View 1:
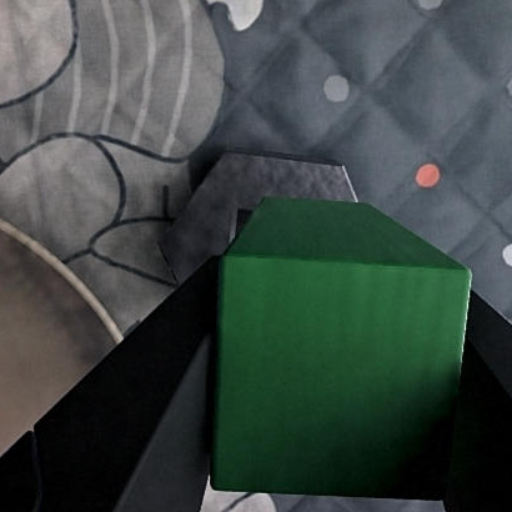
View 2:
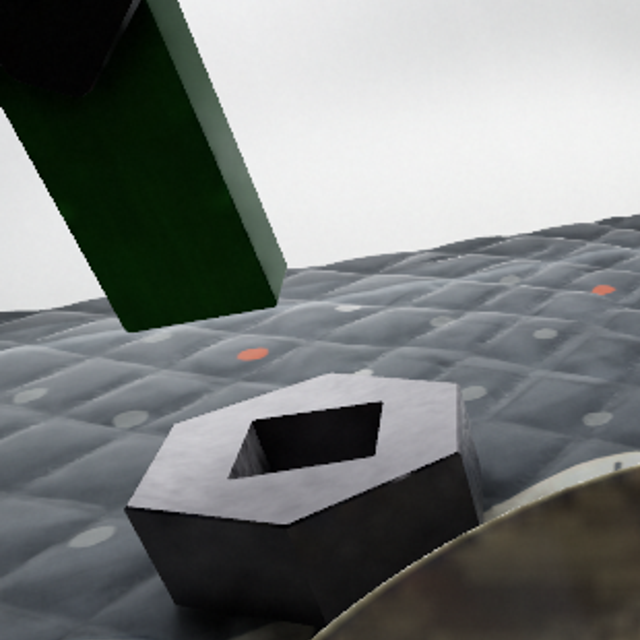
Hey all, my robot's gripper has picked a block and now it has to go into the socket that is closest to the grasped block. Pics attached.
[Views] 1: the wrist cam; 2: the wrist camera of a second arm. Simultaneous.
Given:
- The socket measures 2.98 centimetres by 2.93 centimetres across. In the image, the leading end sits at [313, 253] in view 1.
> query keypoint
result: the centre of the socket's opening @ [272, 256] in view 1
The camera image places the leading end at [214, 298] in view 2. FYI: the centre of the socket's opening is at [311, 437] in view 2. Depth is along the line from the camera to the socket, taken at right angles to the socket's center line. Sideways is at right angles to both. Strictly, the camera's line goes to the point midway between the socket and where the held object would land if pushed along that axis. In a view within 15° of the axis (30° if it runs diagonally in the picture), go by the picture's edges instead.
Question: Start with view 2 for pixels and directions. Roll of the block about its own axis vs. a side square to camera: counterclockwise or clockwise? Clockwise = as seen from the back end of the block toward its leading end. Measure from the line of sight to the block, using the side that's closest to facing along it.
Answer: clockwise
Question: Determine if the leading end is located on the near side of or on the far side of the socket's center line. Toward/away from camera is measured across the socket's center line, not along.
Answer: far side
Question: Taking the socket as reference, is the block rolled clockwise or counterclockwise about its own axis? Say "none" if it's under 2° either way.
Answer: counterclockwise
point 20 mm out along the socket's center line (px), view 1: [270, 275]
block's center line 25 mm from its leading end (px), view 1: [318, 279]
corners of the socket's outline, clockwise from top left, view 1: [232, 207], [322, 218], [310, 303], [224, 294]
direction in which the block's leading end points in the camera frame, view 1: [-0.02, -0.13, 0.99]
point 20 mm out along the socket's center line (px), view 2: [281, 358]
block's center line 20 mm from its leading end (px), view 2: [170, 206]
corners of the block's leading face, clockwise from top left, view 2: [154, 289], [289, 267], [278, 308], [125, 335]
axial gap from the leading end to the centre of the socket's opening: 32 mm
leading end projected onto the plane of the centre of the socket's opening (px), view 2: [265, 425]
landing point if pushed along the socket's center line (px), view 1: [307, 227]
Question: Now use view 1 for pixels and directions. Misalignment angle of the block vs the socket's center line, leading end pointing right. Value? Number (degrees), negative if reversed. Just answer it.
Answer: +0.8
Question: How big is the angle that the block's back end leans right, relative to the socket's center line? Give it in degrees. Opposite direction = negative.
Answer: -0.8
